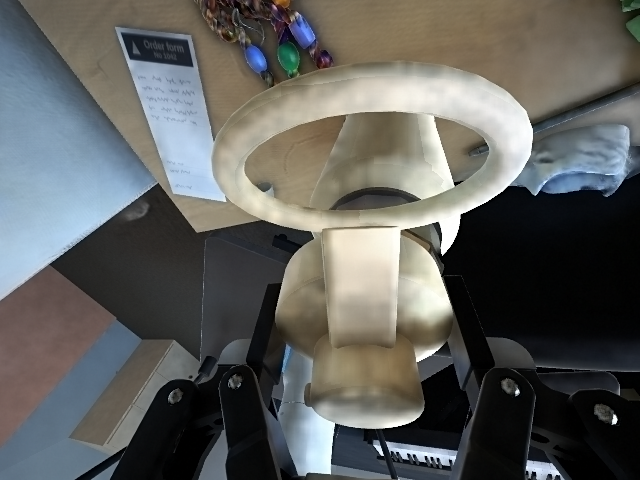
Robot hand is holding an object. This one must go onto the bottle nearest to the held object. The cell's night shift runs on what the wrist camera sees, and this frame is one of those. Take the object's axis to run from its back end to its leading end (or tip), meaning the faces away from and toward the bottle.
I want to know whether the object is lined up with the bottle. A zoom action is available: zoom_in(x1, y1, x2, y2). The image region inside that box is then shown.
zoom_in(250, 160, 560, 470)
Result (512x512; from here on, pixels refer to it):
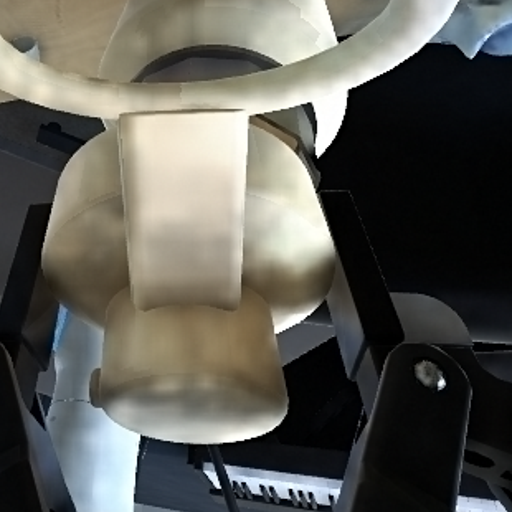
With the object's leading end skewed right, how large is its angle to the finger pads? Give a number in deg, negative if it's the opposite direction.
-1.0
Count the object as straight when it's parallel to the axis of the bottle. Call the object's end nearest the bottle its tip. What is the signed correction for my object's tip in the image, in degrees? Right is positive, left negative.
7.8°
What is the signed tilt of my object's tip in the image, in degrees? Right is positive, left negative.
-7.8°
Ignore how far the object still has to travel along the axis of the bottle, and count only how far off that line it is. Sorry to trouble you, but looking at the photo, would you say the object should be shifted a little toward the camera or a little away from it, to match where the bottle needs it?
away
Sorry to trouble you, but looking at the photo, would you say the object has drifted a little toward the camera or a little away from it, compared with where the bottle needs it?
toward
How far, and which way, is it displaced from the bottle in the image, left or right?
7 mm left
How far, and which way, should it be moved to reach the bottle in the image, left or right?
7 mm right
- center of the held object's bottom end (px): (180, 208)
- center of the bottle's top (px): (207, 185)
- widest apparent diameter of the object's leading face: 254 px
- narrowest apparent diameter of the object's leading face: 168 px
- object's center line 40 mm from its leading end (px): (186, 352)
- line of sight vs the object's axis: 49.7°
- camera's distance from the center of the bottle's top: 14.2 cm
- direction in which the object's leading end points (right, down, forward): [0.08, -0.64, 0.76]
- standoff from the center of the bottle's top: 14 mm
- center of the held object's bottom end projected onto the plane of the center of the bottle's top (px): (184, 174)
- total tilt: 7.8°
